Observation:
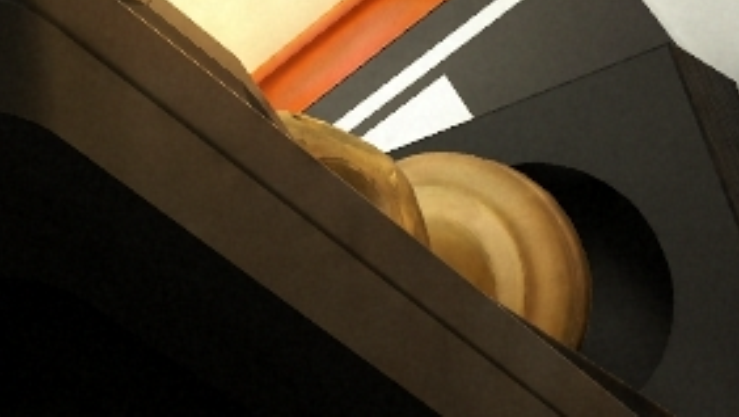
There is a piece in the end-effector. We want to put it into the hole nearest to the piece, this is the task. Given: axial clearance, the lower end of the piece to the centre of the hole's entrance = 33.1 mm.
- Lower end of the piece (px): (459, 291)
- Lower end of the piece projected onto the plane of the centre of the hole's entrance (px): (539, 293)
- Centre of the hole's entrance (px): (538, 294)
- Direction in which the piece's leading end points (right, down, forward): [0.53, 0.21, 0.82]
